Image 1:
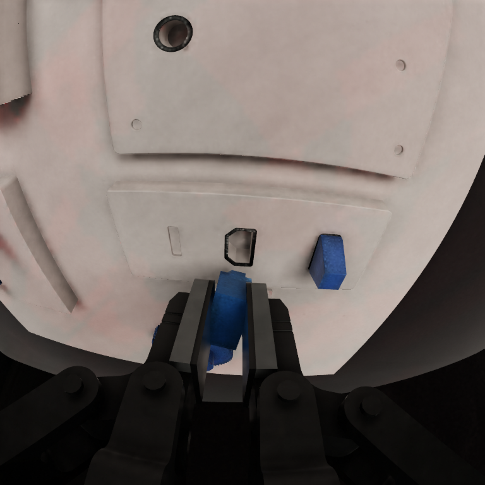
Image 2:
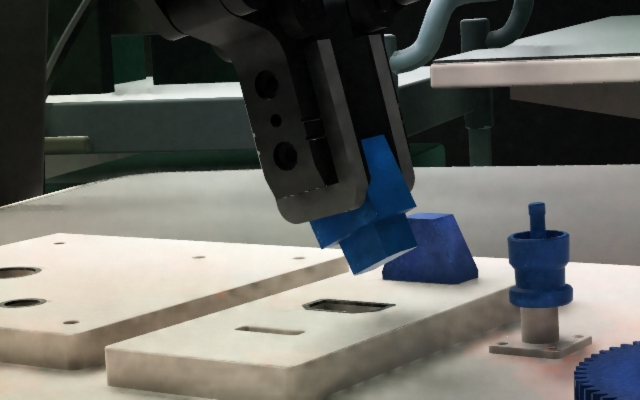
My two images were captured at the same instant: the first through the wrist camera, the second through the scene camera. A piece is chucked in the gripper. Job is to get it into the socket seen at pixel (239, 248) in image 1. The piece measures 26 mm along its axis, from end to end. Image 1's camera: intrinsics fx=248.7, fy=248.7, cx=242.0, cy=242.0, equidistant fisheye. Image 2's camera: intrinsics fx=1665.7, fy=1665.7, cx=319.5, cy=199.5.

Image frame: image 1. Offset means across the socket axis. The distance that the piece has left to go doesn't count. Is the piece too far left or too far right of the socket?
left
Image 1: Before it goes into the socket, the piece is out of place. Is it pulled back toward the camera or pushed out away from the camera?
Pushed out
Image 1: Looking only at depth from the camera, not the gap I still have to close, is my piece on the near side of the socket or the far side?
It's on the far side.
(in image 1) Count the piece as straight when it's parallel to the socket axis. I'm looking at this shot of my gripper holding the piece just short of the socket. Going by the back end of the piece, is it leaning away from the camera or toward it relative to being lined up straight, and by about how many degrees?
Toward the camera, 25°
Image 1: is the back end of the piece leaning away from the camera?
no
